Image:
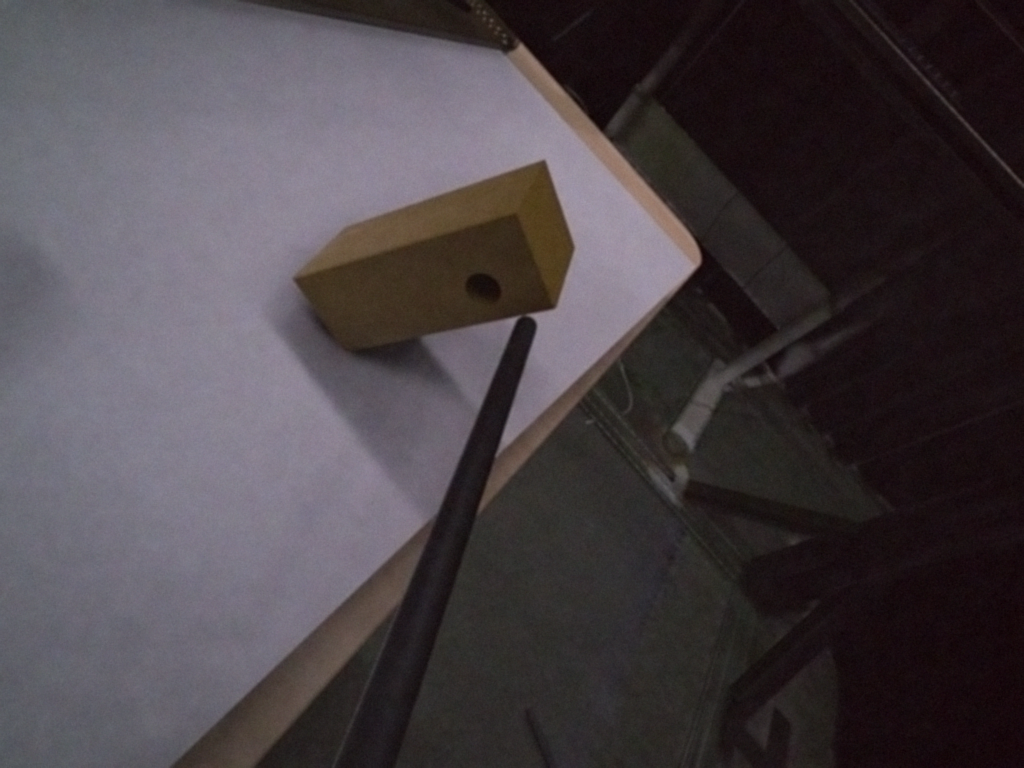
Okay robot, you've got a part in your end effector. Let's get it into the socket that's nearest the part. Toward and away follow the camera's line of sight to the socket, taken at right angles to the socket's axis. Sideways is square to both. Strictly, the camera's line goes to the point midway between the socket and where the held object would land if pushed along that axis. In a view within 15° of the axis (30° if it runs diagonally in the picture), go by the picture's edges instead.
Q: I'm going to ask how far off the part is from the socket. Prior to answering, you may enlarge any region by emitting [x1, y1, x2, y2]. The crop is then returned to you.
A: [380, 210, 600, 430]
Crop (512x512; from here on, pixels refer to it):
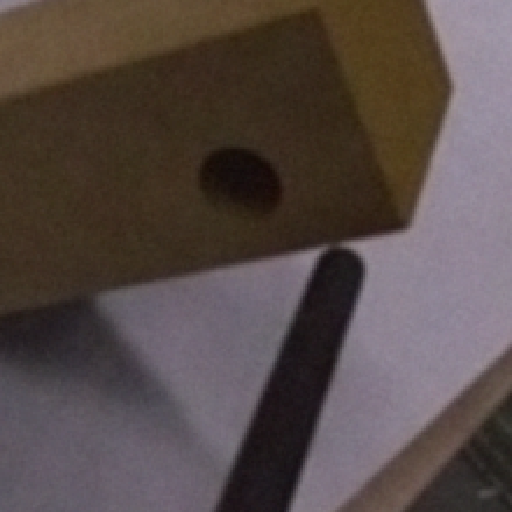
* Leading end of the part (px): (343,261)
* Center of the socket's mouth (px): (240,185)
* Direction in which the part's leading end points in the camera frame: [0.23, -0.65, 0.72]
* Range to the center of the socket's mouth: 9.1 cm
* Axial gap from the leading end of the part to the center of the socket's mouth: 1.6 mm
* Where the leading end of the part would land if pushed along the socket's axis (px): (347,249)
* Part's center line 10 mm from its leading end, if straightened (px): (312,344)
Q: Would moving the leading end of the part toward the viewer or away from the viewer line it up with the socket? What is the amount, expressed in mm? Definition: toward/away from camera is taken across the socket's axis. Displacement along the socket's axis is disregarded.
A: 1.3 mm toward
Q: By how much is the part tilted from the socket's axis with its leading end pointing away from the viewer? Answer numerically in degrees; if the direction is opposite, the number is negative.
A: 1
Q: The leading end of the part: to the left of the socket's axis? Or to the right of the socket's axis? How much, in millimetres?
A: 9.4 mm right
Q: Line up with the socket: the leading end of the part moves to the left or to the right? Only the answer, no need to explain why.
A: Left
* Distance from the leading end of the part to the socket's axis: 9.5 mm
